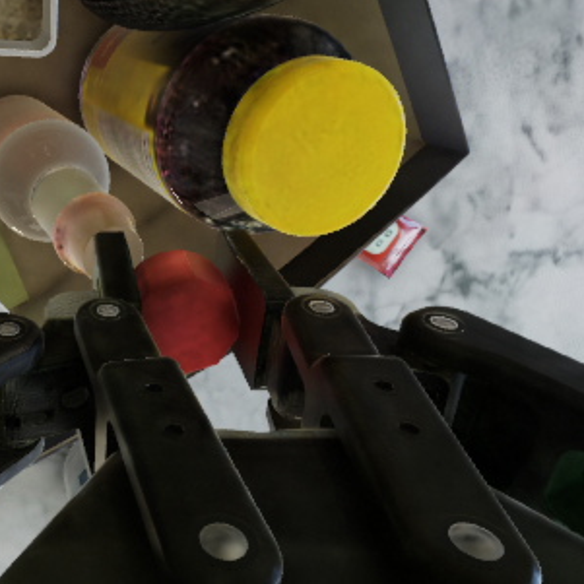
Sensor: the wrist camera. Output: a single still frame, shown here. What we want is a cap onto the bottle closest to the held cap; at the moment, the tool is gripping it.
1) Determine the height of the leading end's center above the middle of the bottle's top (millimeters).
37

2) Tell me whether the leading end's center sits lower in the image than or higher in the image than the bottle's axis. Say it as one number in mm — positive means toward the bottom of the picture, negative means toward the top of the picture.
-3

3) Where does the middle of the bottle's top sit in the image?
(113, 256)

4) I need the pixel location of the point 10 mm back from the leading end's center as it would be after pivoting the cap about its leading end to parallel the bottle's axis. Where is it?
(189, 314)

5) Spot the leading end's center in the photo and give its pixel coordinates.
(172, 297)

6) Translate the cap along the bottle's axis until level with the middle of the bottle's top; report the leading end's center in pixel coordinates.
(124, 245)
